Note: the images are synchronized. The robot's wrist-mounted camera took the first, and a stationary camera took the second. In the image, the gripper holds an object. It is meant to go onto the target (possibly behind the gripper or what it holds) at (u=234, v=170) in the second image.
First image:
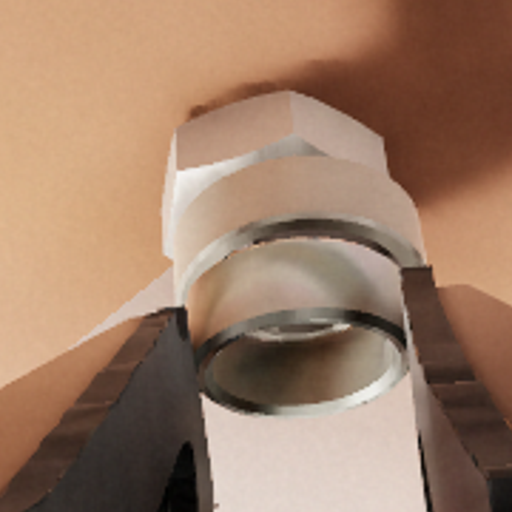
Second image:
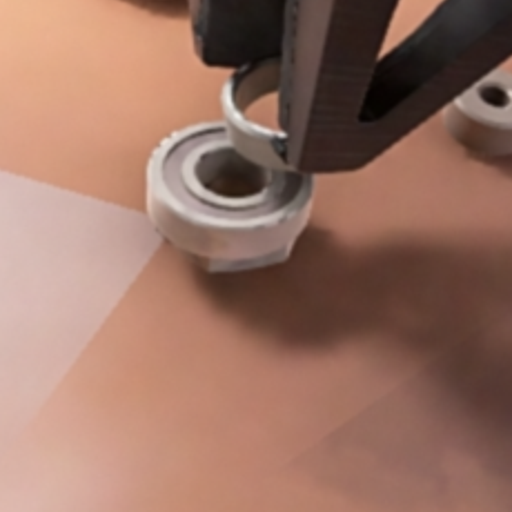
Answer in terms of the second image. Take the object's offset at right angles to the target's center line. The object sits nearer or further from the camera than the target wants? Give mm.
Further, 4.5 mm.
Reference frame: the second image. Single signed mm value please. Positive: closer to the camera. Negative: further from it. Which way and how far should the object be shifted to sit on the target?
4.5
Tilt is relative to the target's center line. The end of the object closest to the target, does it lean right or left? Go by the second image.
It leans right.
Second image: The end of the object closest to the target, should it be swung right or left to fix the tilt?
It should be swung left.
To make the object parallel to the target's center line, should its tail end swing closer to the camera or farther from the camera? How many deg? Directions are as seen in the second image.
5 deg farther
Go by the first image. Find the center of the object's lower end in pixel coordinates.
[296, 292]
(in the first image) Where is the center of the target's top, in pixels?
[303, 301]
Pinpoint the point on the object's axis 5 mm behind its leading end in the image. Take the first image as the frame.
[301, 348]
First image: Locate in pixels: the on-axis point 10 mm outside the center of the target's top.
[312, 398]
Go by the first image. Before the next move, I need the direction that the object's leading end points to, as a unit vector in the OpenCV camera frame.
[-0.09, -0.79, 0.61]
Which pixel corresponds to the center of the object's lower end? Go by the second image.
[293, 127]
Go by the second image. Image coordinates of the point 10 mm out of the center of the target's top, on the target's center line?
[239, 119]
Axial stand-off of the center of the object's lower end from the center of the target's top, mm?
5.7 mm
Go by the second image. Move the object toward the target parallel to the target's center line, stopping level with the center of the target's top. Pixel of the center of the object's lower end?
[289, 154]
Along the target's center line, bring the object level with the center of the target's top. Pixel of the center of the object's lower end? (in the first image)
[291, 237]
